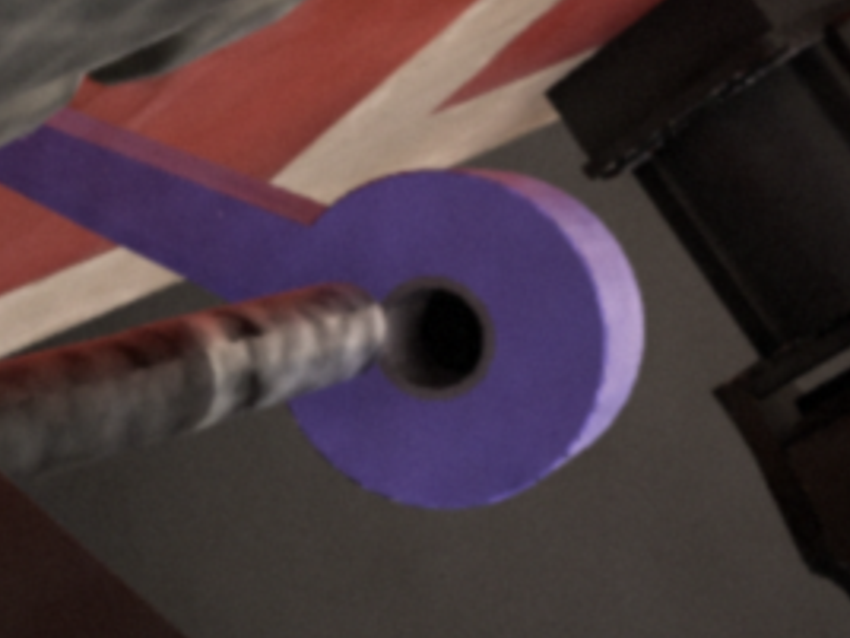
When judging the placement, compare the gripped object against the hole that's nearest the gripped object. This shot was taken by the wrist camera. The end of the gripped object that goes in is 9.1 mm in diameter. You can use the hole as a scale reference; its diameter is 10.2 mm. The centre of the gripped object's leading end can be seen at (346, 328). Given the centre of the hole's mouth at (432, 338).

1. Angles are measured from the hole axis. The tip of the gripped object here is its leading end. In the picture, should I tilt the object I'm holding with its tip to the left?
Yes

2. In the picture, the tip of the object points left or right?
right

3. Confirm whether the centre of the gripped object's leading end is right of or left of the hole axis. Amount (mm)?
4.5 mm left

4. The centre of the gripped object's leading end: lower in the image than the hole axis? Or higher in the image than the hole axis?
Higher

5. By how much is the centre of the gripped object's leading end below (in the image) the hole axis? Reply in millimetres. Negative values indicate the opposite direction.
-1.9

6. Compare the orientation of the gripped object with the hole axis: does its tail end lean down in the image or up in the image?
Down

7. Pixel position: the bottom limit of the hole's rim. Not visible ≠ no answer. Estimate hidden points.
(433, 390)

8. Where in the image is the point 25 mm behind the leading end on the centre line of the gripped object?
(232, 360)

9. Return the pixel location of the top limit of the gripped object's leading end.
(344, 280)

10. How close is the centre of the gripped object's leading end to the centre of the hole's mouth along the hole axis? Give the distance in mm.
Can't tell exactly when looking along the axis: probably 4 to 27 mm. A look from the side would settle it.

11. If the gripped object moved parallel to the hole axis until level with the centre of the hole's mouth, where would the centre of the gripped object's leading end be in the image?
(388, 318)

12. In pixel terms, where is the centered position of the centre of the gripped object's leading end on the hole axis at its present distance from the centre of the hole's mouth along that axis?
(393, 349)

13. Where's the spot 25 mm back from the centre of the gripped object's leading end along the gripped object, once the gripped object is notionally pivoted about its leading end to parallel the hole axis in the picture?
(268, 347)
